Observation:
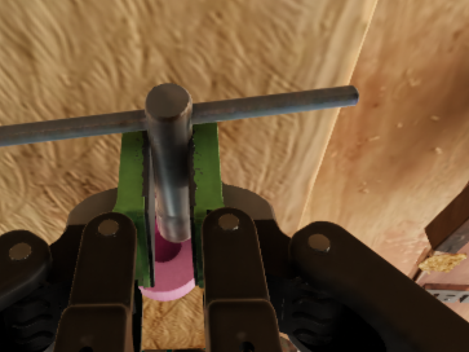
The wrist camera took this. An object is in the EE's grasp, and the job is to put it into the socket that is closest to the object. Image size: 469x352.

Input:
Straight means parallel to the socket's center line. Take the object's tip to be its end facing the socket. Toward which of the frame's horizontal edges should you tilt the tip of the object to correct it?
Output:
Toward the top edge

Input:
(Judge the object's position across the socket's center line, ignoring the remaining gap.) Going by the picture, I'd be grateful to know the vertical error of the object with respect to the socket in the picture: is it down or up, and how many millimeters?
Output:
Up, 5 mm

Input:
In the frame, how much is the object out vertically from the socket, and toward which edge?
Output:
5 mm, toward the top edge

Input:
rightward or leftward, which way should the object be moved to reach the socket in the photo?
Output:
leftward
